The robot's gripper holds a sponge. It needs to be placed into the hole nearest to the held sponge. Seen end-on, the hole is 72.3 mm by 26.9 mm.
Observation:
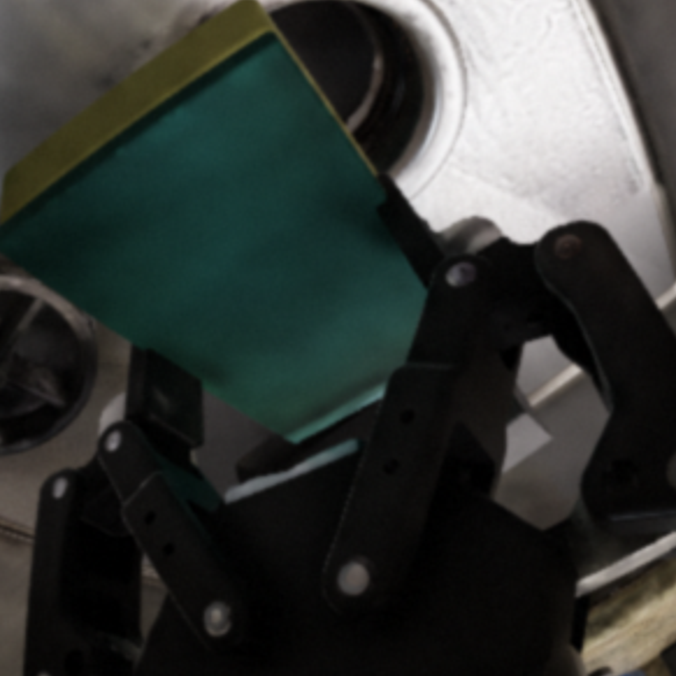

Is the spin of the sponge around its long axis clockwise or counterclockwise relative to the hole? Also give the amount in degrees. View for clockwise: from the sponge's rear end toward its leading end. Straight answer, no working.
4 degrees clockwise
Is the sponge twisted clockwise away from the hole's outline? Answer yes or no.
Yes
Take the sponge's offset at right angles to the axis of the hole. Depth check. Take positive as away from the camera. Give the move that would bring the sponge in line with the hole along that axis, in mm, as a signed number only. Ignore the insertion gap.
+9.2
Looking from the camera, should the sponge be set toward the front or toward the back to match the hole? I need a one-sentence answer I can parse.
It should be set toward the back.
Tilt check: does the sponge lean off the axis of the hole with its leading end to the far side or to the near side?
Far side
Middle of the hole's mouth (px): (316, 440)
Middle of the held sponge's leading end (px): (373, 365)
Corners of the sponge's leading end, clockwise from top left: (276, 385), (450, 283), (483, 340), (295, 445)
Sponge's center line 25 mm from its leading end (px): (340, 333)
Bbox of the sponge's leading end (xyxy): [276, 283, 483, 445]
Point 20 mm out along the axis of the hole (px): (281, 422)
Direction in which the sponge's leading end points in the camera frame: [0.45, 0.52, 0.73]
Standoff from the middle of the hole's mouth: 6.4 mm
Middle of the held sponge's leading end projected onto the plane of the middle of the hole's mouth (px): (383, 372)
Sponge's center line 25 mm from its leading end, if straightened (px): (331, 334)
